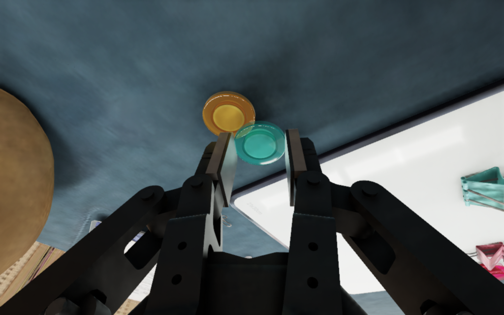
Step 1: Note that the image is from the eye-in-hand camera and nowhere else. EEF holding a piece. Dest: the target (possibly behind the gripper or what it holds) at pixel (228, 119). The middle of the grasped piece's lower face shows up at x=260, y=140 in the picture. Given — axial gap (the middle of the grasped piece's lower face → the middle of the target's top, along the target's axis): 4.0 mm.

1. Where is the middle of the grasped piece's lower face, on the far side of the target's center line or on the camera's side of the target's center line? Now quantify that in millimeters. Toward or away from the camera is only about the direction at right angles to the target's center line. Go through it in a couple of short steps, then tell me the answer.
Leading end at x=260, y=140, target at x=228, y=119
Gap along the axis ≈ 4.0 mm
Pushed straight on, it lands at x=260, y=136
Its miss has a component of 12.8 px away from the camera
Scale that way ≈ 1.37 px/mm
Offset = 12.8 / 1.37 = 9.3 mm
Answer: far side, 9.3 mm
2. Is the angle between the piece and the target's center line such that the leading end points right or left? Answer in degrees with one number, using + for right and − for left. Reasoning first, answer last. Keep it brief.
Leading end at x=260, y=140
10 mm back along its center line: x=259, y=152
If it were straight, that would be at x=259, y=152
The difference has a component of 0.0 px left
At about 1.78 px/mm, that's 0.0 / 1.78 = 0.0 mm
Its rear end leans asin(0.0 / 10) = 0° that way
Answer: 0
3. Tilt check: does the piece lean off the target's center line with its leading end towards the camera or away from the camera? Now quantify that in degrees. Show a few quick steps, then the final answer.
If it were straight, the piece would be seen about 40° from end-on
It's seen about 39° from end-on
Its rear end leans 40 - 39 = 1° towards the camera, so its leading end points away from the camera
Answer: away, 1 deg
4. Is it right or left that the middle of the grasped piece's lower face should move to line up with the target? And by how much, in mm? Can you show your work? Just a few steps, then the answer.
Leading end at x=260, y=140, target at x=228, y=119
Gap along the axis ≈ 4.0 mm
Pushed straight on, it lands at x=260, y=136
Its miss has a component of 33.3 px right
Scale that way ≈ 1.7 px/mm
Offset = 33.3 / 1.7 = 19.6 mm
Answer: left, 19.6 mm
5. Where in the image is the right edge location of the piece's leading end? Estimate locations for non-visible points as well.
x=285, y=144
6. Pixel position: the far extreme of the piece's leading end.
x=256, y=159
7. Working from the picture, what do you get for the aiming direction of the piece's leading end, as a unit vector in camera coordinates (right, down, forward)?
[0.05, -0.68, 0.73]
